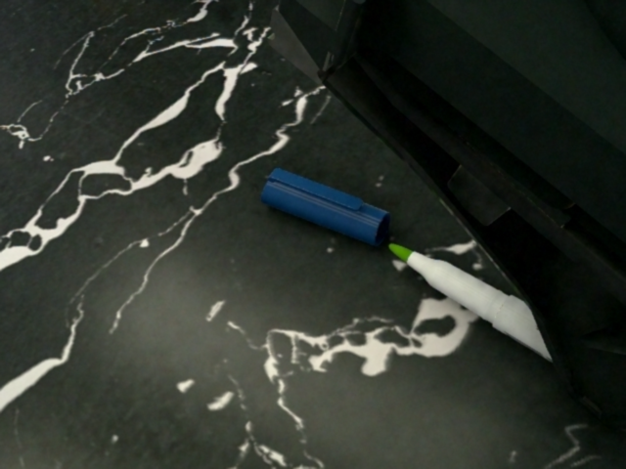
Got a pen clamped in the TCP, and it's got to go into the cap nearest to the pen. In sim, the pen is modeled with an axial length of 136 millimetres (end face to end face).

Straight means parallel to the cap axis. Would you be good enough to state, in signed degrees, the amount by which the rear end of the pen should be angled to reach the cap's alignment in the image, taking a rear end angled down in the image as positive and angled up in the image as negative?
-8°

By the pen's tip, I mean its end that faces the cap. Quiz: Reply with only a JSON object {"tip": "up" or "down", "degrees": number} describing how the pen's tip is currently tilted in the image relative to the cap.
{"tip": "up", "degrees": 8}

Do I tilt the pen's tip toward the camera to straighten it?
Yes.

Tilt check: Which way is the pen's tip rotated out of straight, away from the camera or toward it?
The tip is rotated 5° away from the camera.

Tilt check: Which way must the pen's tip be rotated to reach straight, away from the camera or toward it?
The tip must be rotated 5° toward the camera.

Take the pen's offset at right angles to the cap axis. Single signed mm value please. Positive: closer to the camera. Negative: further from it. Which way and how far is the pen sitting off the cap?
2.9

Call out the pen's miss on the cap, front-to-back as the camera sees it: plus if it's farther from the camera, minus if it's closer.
-2.9 mm

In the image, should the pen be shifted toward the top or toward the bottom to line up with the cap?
Toward the top
